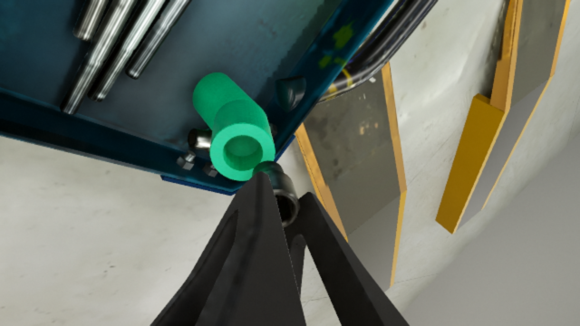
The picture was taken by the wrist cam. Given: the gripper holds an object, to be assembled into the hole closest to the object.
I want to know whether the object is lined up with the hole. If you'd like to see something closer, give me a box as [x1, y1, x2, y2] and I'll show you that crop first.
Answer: [200, 100, 330, 230]
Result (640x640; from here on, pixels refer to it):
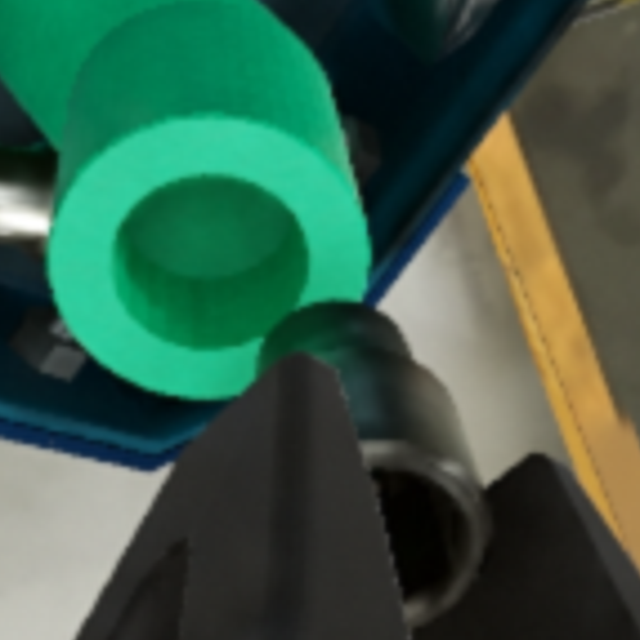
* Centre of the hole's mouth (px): (210, 264)
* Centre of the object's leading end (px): (332, 364)
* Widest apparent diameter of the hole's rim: 201 px
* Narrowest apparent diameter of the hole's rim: 176 px
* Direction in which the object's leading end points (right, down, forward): [-0.17, -0.47, 0.87]
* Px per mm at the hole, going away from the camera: 9.8
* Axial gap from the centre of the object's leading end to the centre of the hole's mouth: 19.6 mm

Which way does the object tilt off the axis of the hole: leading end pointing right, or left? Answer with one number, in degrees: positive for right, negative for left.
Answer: -1.0

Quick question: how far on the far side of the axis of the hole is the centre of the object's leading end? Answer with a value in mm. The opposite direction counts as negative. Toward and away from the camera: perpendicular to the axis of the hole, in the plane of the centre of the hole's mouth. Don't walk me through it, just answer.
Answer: 0.5

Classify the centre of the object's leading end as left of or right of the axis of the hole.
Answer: Right

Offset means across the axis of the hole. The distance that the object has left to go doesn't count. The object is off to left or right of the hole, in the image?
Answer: Right

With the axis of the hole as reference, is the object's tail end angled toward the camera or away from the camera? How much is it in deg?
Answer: Toward, 0.1°
